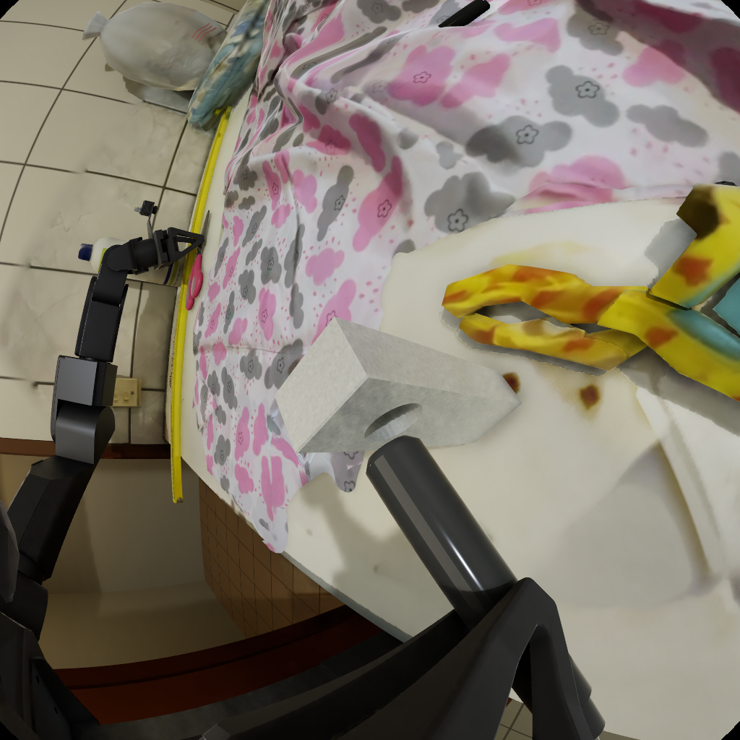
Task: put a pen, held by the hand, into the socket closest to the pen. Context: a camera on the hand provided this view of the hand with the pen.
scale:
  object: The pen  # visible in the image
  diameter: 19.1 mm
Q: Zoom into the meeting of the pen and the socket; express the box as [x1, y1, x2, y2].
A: [220, 340, 550, 670]
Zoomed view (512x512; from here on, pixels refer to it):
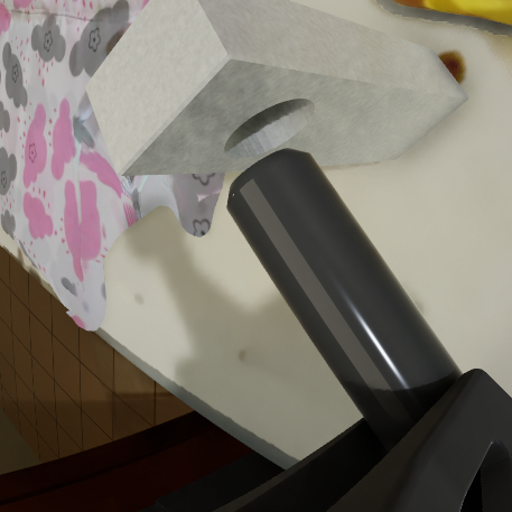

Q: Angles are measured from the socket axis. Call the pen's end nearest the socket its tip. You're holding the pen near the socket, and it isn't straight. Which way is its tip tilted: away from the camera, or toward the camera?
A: toward

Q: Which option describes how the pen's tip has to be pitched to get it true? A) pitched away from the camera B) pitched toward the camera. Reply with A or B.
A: A

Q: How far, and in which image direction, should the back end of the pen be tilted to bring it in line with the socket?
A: 5° to the left

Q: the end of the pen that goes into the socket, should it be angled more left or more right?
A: right

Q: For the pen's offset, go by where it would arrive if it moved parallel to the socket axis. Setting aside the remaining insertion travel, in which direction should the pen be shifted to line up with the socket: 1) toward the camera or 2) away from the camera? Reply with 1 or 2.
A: 2
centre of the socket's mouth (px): (270, 130)
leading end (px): (261, 169)
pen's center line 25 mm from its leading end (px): (333, 278)
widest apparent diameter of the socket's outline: 101 px
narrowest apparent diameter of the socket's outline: 38 px
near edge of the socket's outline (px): (261, 111)
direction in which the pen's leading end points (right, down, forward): [-0.52, -0.74, 0.43]
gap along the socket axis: 7.6 mm
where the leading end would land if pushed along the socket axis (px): (244, 137)
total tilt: 8 degrees
